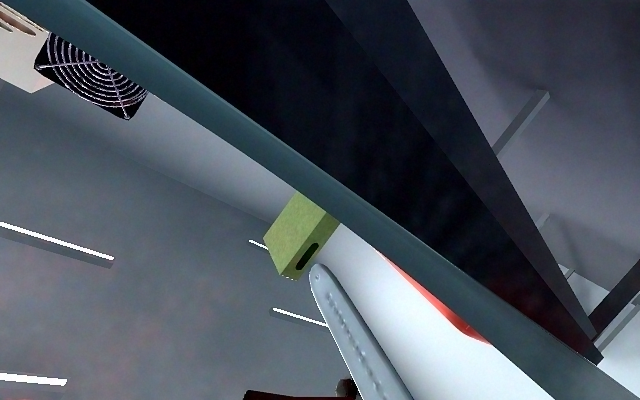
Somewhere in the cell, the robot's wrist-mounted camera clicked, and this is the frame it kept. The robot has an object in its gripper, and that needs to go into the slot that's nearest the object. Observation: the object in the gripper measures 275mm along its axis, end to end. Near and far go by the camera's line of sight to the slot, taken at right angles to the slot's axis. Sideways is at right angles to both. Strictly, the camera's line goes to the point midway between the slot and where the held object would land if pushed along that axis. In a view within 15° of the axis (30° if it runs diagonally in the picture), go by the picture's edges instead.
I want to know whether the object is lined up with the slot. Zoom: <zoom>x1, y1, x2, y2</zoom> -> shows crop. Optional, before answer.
<zoom>260, 210, 400, 350</zoom>
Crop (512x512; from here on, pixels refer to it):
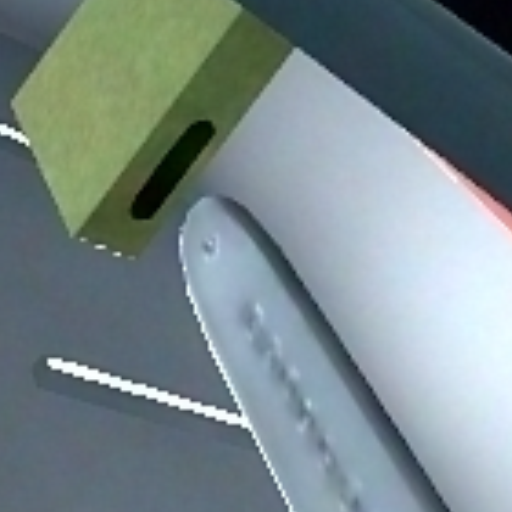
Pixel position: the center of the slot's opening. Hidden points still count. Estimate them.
(171, 170)
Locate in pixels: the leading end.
(195, 211)
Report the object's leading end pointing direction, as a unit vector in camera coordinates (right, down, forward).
[-0.34, -0.37, 0.86]
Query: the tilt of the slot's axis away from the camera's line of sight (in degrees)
41.3 deg
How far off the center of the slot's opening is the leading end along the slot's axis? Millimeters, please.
17.7 mm
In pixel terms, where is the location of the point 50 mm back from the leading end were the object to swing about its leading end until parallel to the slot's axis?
(328, 420)
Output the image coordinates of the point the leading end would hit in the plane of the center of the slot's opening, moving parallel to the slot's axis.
(160, 158)
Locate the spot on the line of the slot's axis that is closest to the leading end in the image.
(206, 224)
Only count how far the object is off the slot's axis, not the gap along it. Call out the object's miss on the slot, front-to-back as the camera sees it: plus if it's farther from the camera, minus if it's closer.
-4.1 mm
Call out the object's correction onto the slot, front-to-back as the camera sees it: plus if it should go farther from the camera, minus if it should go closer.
+4.1 mm
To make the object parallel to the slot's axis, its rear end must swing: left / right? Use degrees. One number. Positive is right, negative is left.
+2.1
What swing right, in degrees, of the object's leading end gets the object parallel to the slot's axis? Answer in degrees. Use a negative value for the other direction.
-2.1
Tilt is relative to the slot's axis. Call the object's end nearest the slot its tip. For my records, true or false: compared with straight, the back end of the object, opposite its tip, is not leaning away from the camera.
True
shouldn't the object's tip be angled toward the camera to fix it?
yes
